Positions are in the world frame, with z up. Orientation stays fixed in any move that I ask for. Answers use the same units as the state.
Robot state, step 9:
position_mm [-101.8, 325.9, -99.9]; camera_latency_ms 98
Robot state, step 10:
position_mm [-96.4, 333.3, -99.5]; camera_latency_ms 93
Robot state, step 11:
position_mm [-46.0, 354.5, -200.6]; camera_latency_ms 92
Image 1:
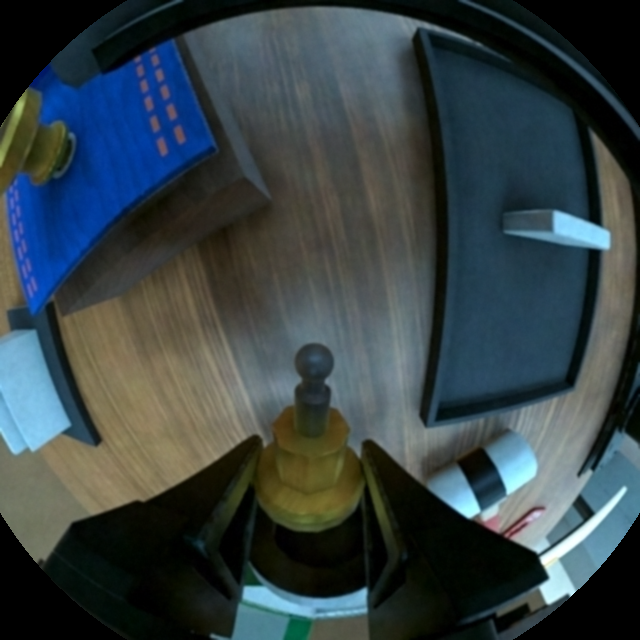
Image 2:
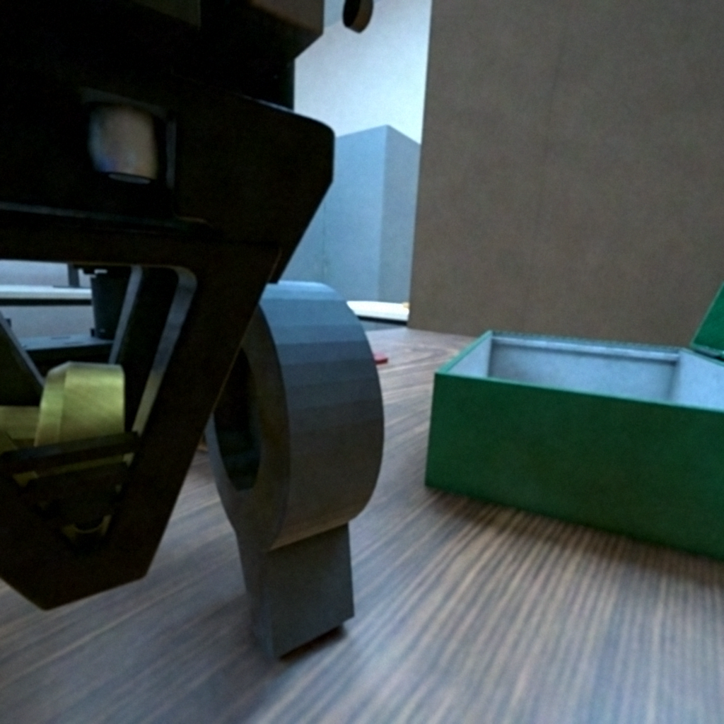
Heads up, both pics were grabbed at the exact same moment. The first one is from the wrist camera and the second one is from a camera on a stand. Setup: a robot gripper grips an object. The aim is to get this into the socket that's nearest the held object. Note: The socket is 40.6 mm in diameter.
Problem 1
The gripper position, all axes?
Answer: [-46.0, 354.5, -200.6]

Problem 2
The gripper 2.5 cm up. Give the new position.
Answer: [-46.0, 354.5, -175.6]
